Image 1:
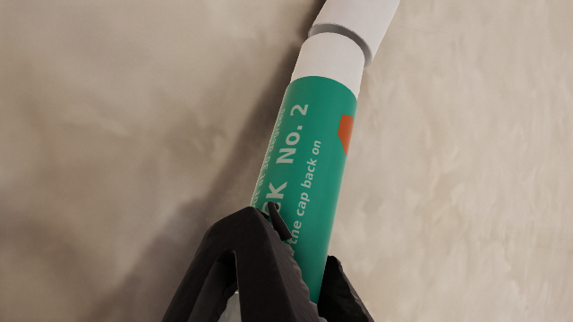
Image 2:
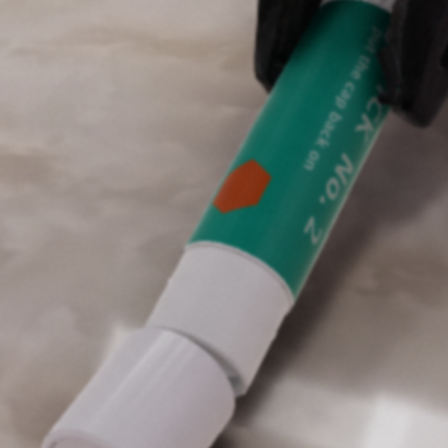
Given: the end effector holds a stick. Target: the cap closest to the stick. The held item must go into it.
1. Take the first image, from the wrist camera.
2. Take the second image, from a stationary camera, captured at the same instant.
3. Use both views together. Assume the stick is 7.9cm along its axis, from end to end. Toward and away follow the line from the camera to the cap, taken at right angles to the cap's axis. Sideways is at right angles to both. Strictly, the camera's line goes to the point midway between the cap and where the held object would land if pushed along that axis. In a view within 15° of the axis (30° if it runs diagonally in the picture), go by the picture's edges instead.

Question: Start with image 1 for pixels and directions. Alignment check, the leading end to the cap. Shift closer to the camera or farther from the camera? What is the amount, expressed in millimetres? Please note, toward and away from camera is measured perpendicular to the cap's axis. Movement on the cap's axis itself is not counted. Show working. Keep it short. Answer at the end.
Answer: Image 1: leading end at (332, 56), cap at (339, 47)
Image 2: leading end at (192, 365), cap at (176, 379)
Let g be the gap along the axis, d the offset away from image 1's camera, and s the offset to the right in image 1
s ≈ -0.6 mm
In image 1 it looks 2.9 mm out along the axis: 0.83 g + 0.56 d = 2.9
In image 2 it looks 3.1 mm out along the axis: 0.81 g - 0.58 d + 0.07 s = 3.1
Solving: g = 3.7 mm, d = -0.3 mm
Final answer: 0.3 mm farther
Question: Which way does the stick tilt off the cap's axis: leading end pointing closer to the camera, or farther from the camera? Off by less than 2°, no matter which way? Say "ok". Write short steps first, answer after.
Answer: If it were straight, the stick would be seen about 58° from end-on
It's seen about 46° from end-on
Its back end leans 58 - 46 = 12° closer to the camera, so its leading end points farther from the camera
Final answer: Farther
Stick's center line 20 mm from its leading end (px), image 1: (317, 113)
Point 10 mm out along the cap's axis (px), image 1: (324, 76)
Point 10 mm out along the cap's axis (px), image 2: (208, 336)
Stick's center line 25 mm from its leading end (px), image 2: (260, 235)
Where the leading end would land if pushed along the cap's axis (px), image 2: (179, 381)
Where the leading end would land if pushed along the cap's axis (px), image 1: (337, 46)
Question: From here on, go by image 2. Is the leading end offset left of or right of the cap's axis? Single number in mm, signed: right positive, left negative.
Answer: 0.6
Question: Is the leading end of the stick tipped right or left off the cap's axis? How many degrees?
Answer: 8° right
